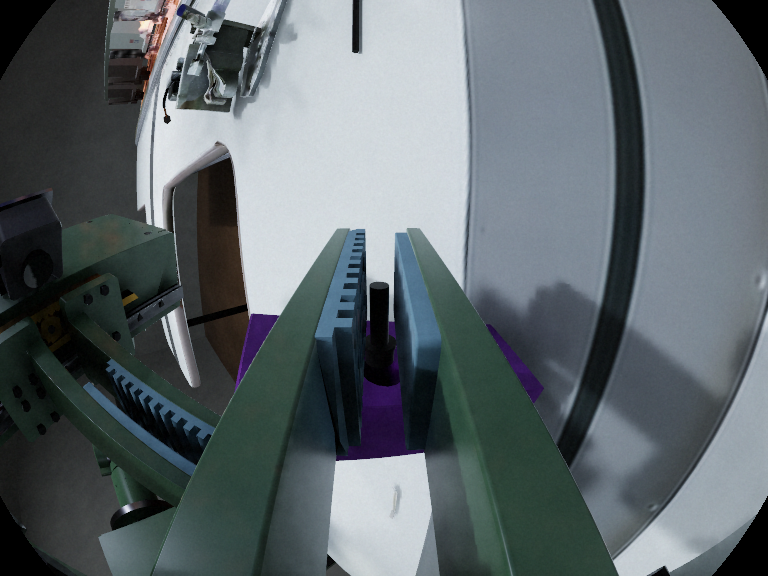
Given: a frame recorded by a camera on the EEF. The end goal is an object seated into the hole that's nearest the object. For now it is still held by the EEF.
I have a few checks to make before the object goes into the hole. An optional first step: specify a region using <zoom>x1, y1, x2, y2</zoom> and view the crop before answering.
<zoom>320, 260, 490, 430</zoom>
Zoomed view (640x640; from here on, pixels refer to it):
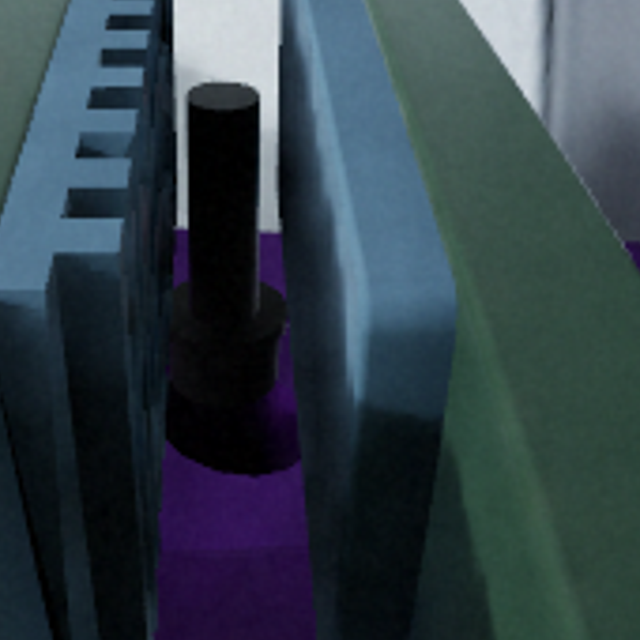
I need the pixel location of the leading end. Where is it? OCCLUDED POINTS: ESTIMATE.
(223, 373)
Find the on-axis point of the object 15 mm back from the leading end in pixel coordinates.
(223, 200)
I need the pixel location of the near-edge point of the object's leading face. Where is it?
(213, 407)
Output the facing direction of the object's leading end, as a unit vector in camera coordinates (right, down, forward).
[-0.01, 0.92, 0.40]
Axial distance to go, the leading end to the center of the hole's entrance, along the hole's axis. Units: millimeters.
4 mm
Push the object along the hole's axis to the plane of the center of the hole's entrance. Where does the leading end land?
(212, 413)
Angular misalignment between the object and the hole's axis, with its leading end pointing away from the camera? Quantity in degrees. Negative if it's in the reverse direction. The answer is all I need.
-1
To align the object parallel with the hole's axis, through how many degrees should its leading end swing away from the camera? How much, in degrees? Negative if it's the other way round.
1
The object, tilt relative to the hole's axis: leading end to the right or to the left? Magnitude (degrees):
12° right
